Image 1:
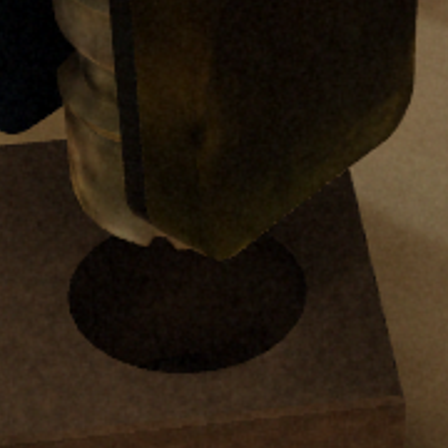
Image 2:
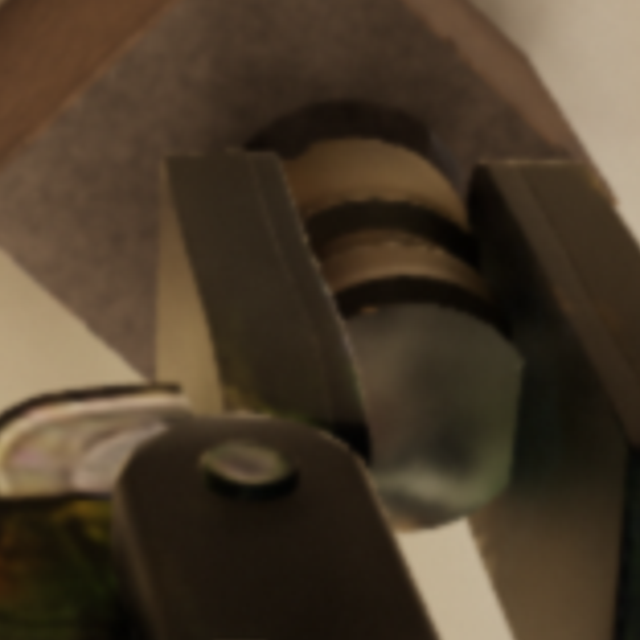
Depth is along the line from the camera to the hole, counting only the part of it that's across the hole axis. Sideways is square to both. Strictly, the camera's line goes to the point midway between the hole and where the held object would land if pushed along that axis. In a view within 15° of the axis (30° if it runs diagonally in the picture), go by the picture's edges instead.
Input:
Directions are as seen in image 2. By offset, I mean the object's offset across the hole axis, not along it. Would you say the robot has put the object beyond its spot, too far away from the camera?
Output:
No
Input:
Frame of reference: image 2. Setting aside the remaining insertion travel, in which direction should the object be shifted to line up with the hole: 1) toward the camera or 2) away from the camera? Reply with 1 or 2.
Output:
2
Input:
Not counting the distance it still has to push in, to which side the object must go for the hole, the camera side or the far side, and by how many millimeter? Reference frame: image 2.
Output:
To the far side, 2.0 mm.
